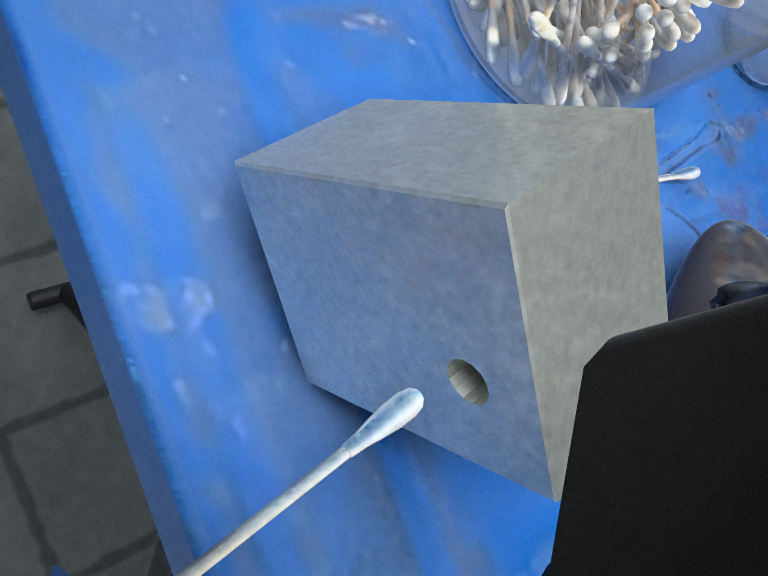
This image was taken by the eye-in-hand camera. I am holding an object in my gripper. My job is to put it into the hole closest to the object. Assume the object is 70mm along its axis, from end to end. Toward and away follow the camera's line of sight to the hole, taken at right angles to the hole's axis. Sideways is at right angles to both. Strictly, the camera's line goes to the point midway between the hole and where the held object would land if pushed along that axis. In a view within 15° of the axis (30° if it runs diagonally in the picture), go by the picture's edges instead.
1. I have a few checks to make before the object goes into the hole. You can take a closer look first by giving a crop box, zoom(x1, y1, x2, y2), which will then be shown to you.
zoom(230, 210, 530, 510)
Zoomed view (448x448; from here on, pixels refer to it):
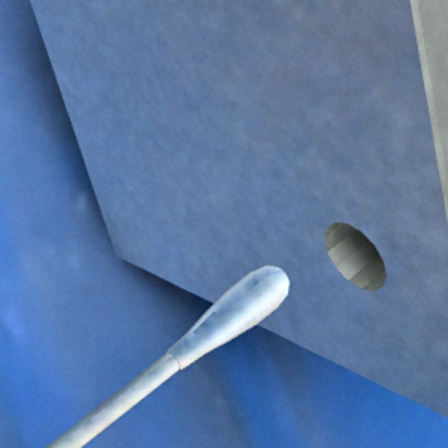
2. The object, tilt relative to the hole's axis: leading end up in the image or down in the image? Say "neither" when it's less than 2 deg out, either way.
neither
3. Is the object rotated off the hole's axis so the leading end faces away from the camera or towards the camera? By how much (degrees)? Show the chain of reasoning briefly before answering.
If it were straight, the object would be seen about 61° from end-on
It's seen about 65° from end-on
Its tail end leans 65 - 61 = 4° away from the camera, so its leading end points towards the camera
=> 4 deg towards
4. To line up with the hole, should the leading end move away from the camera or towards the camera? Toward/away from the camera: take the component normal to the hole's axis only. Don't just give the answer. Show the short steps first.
Leading end at [283, 274], hole at [354, 256]
Gap along the axis ≈ 11.4 mm
Pushed straight in, it lands at [355, 218]
Its miss has a component of 24.8 px towards the camera
Scale that way ≈ 5.01 px/mm
Offset = 24.8 / 5.01 = 5.0 mm
=> away
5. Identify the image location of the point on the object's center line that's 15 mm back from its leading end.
[173, 361]
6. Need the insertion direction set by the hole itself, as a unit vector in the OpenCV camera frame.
[0.71, -0.47, 0.53]
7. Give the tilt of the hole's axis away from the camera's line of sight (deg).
57
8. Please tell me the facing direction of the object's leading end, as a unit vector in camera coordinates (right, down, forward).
[0.73, -0.49, 0.47]
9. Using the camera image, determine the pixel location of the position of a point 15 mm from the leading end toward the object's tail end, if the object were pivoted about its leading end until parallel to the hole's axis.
[176, 359]
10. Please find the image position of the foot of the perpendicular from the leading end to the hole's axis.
[284, 313]
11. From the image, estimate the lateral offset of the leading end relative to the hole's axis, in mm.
5.9
